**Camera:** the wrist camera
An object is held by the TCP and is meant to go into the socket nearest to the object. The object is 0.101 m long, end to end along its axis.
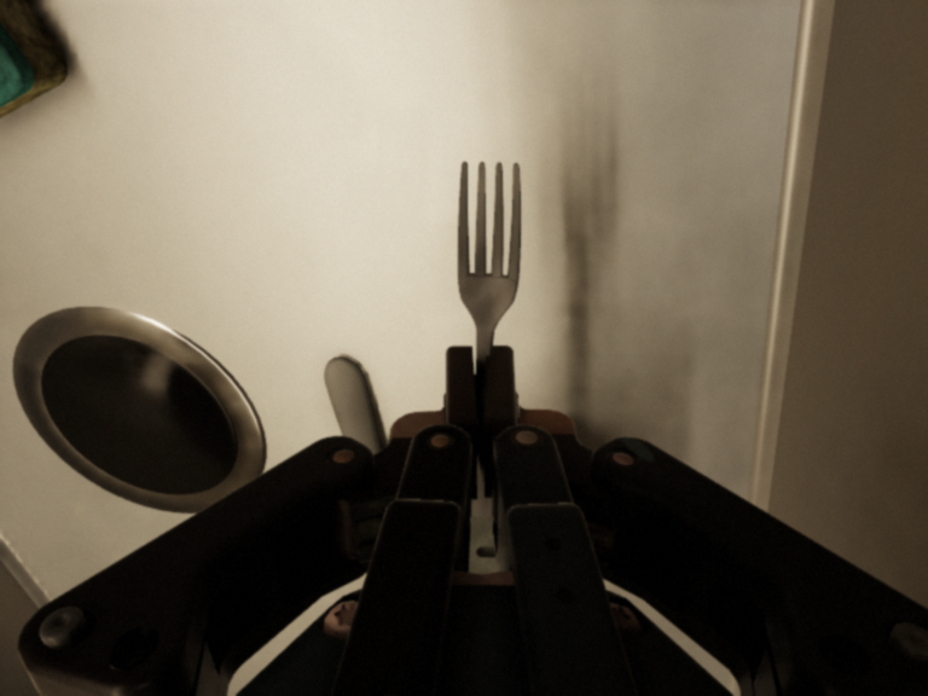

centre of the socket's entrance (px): (489, 552)
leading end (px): (481, 516)
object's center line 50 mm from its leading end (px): (484, 366)
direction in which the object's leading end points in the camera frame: [0.00, 0.89, 0.46]
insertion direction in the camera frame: [0.16, 0.85, 0.50]
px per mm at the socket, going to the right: 3.4
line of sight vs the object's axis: 48°
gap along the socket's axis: 12.2 mm
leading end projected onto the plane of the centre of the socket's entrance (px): (487, 544)

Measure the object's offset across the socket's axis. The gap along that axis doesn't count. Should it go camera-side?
Yes.

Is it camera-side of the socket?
No.

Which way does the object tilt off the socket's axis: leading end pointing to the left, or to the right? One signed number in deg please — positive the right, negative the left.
-10

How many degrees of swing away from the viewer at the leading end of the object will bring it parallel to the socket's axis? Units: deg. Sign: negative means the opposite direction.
+2
